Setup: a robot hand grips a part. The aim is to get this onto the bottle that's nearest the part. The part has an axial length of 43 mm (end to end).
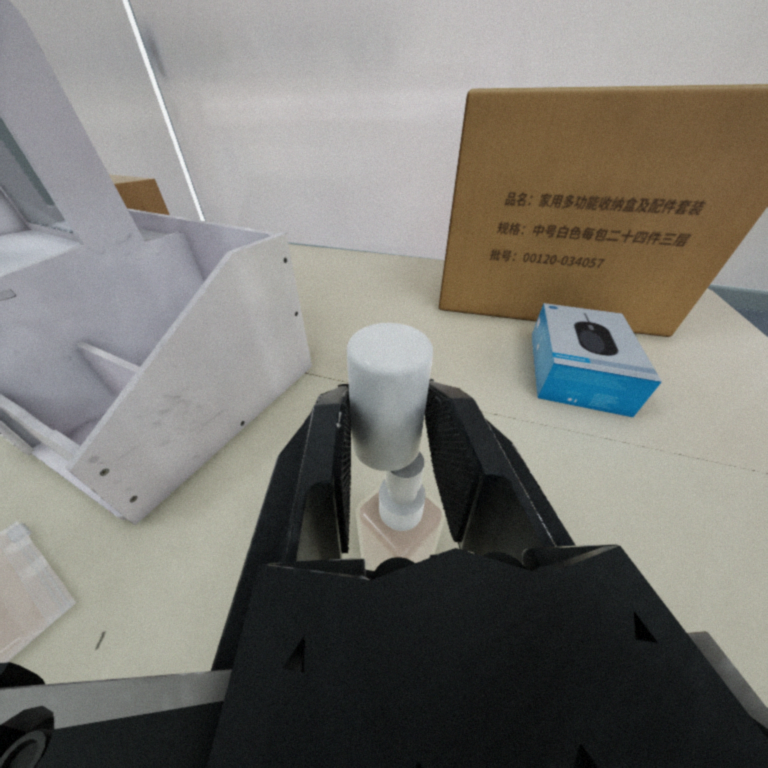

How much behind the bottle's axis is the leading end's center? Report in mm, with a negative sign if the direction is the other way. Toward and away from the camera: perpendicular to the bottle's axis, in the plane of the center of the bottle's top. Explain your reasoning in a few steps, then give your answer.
Leading end at x=386, y=442, bottle at x=405, y=459
Gap along the axis ≈ 7.5 mm
Pushed straight on, it lands at x=386, y=455
Its miss has a component of 3.1 px away from the viewer
Scale that way ≈ 2.26 px/mm
Offset = 3.1 / 2.26 = 1.4 mm
=> 1.4
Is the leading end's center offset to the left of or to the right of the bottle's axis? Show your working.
Leading end at x=386, y=442, bottle at x=405, y=459
Gap along the axis ≈ 7.5 mm
Pushed straight on, it lands at x=386, y=455
Its miss has a component of 19.3 px to the left
Scale that way ≈ 2.7 px/mm
Offset = 19.3 / 2.7 = 7.1 mm
=> Left
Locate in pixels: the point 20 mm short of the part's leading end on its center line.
x=387, y=402
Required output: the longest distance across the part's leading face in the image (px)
67
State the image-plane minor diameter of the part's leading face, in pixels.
54
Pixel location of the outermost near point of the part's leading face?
x=383, y=472
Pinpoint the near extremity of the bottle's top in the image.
x=404, y=476
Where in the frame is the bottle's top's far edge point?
x=405, y=443
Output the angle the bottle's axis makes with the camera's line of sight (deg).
35
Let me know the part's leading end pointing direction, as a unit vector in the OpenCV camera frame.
[-0.02, 0.75, 0.66]
